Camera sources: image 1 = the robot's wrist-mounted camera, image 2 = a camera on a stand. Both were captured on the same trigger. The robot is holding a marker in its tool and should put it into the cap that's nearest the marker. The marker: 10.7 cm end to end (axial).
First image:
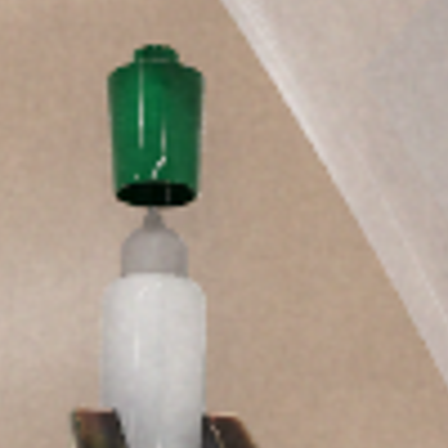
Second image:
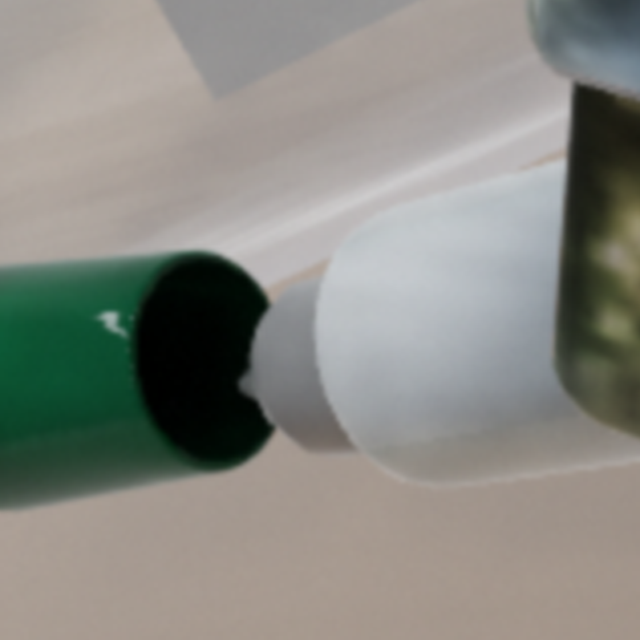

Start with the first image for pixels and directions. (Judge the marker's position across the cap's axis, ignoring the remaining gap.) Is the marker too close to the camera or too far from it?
Too far

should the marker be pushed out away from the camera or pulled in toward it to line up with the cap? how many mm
pulled in toward the camera, 2.2 mm

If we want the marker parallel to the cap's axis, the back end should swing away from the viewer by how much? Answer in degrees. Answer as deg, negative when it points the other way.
4

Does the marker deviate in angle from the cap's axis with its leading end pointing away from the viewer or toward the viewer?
away
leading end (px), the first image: [153, 206]
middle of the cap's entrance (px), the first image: [156, 195]
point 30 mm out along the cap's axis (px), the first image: [154, 366]
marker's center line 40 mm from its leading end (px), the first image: [151, 433]
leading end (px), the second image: [244, 385]
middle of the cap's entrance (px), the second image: [212, 361]
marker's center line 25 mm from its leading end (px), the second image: [527, 326]
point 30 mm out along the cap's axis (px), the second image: [577, 311]
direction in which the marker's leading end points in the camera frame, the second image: [-0.75, 0.10, 0.65]
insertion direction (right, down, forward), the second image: [-0.79, 0.05, 0.61]
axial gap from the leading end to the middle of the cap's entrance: 1.3 mm
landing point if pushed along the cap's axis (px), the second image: [230, 386]
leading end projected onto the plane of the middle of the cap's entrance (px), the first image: [153, 199]

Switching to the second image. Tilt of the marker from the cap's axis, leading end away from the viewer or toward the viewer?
away
